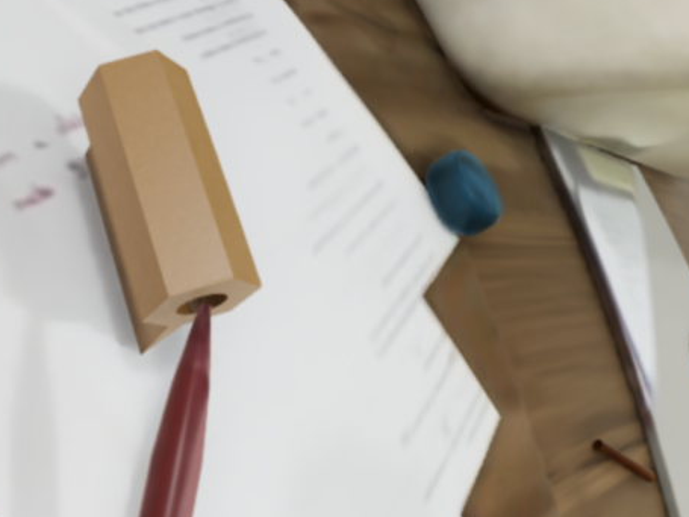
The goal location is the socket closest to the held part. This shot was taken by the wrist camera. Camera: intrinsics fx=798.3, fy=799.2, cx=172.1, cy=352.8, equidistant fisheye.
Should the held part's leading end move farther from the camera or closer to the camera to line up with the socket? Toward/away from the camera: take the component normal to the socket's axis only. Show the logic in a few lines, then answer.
Leading end at (206,301), socket at (202,304)
Gap along the axis ≈ 1.6 mm
Pushed straight in, it lands at (203,294)
Its miss has a component of 9.2 px closer to the camera
Scale that way ≈ 1.53 px/mm
Offset = 9.2 / 1.53 = 6.0 mm
Answer: farther
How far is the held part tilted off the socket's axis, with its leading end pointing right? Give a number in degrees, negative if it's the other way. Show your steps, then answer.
Leading end at (206,301)
30 mm back along its center line: (176,461)
If it were straight, that would be at (254,458)
The difference has a component of 75.3 px left
At about 5.69 px/mm, that's 75.3 / 5.69 = 13.2 mm
Its tail end leans asin(13.2 / 30) = 26° that way, so its leading end points right
Answer: 26
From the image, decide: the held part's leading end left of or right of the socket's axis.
right
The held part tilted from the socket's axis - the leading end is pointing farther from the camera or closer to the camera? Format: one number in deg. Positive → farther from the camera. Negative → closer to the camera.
6
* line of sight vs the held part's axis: 70°
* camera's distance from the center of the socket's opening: 15.3 cm
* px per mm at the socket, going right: 5.2
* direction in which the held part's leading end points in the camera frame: [0.19, -0.94, 0.27]
